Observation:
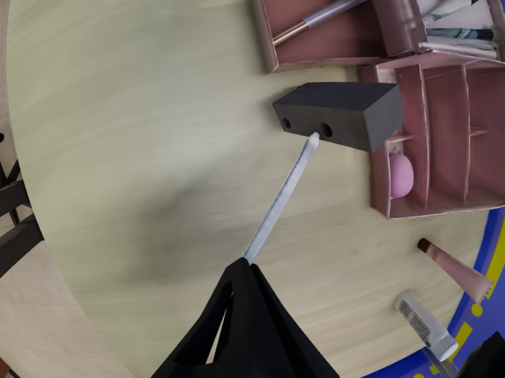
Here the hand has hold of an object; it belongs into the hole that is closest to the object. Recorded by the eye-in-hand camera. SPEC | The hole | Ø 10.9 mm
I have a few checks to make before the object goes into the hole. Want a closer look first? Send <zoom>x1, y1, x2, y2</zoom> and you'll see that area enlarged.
<zoom>240, 100, 340, 200</zoom>
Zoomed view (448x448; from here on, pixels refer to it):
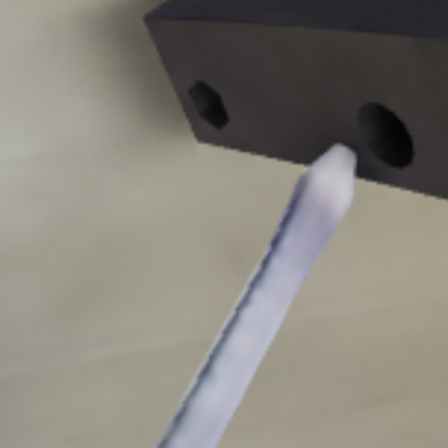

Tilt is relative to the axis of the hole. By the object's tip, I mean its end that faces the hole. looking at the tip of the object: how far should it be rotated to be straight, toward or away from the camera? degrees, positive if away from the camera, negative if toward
-5.1°

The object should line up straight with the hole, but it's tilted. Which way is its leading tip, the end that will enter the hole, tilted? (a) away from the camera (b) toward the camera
a

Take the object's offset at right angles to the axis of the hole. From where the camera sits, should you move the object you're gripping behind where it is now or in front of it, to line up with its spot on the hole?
In front

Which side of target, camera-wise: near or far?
Far.

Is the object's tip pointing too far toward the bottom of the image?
No

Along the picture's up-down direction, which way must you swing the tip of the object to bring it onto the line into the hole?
Downward
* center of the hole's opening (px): (385, 135)
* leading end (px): (344, 153)
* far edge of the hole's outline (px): (368, 148)
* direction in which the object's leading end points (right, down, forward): [0.50, -0.82, 0.28]
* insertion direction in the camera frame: [0.78, -0.59, 0.22]
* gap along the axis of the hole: 0.7 mm
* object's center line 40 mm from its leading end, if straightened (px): (145, 300)
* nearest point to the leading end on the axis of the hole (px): (382, 138)
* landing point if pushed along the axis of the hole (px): (347, 151)
